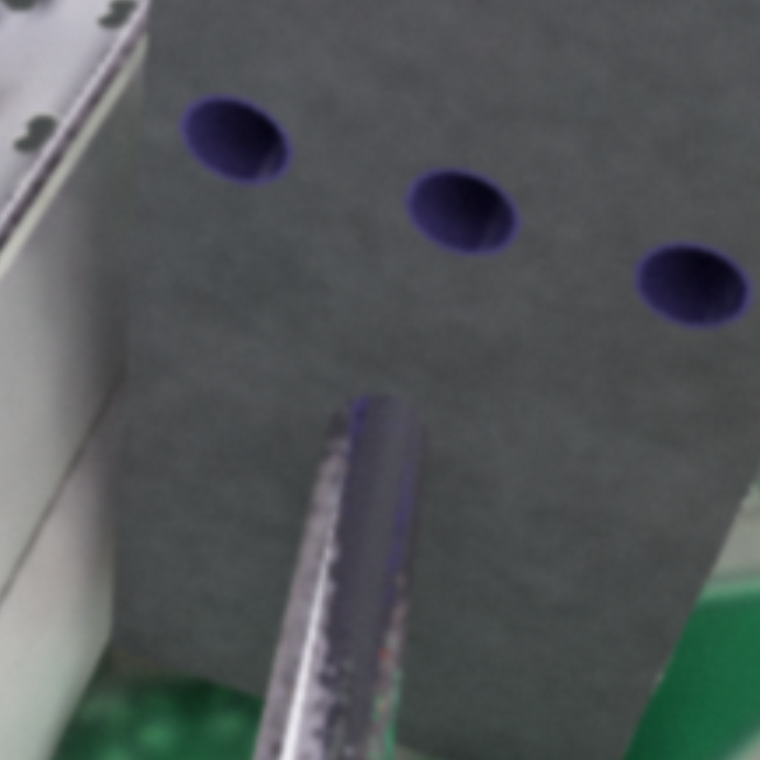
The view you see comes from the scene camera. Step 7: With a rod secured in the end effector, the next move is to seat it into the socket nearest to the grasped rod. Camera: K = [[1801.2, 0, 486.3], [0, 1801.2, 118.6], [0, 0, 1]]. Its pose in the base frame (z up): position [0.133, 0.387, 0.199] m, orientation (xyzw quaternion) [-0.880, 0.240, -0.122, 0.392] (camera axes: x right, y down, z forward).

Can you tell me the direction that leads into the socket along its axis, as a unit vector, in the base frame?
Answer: [0.72, 0.70, 0.00]

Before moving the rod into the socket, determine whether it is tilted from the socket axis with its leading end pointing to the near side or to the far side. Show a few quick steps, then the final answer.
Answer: If it were straight, the rod would be seen about 54° from end-on
It's seen about 31° from end-on
Its rear end leans 54 - 31 = 23° to the near side, so its leading end points to the far side
Answer: Far side

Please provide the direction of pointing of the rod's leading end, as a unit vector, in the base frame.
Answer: [0.52, 0.77, -0.37]

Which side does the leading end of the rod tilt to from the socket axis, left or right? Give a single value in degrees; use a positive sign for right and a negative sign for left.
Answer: -6

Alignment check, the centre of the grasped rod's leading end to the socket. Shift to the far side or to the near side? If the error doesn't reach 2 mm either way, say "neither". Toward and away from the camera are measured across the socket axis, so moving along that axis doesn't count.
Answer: neither
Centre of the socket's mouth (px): [462, 212]
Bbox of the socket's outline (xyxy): [411, 172, 513, 251]
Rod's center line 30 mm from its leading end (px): [332, 704]
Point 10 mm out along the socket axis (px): [429, 297]
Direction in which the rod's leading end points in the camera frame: [0.03, -0.34, 0.94]
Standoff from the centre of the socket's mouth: 24.6 mm
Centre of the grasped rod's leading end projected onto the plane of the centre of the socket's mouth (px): [465, 213]
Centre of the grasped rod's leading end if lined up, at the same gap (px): [373, 439]
